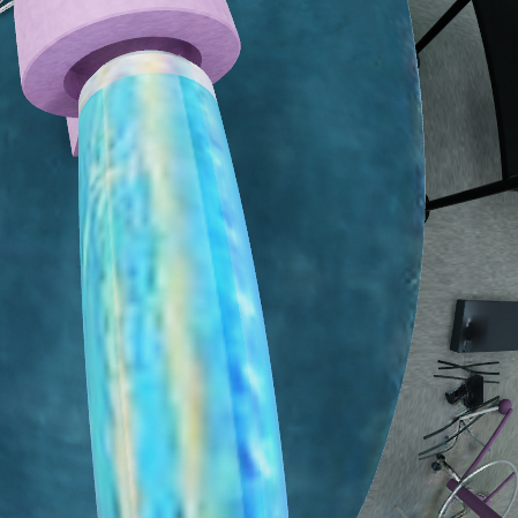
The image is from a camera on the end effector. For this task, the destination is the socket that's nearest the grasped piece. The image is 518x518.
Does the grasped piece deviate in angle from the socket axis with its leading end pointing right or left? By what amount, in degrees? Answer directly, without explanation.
right, 4°
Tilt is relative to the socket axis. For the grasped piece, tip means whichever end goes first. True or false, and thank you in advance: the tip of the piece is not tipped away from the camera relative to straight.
False
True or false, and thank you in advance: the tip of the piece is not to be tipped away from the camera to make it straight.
True
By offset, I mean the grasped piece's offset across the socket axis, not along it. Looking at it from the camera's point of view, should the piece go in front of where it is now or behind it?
behind
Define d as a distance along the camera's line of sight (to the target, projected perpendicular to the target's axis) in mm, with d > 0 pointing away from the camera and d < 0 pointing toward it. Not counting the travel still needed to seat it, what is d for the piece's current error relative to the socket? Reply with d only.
-2.5
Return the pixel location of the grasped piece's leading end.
x=145, y=93
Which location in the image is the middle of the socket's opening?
x=133, y=75
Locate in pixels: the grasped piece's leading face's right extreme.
x=204, y=84
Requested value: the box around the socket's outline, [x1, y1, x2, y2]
[63, 36, 201, 104]
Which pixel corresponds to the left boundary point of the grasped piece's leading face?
x=87, y=103
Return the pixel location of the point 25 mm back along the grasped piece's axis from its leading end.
x=152, y=151
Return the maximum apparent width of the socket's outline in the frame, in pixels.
141 px
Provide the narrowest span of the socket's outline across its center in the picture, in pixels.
62 px
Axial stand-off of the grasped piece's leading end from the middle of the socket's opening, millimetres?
9.3 mm
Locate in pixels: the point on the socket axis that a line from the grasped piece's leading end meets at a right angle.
x=138, y=98
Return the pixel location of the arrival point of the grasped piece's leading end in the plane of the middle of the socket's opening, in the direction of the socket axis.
x=140, y=70
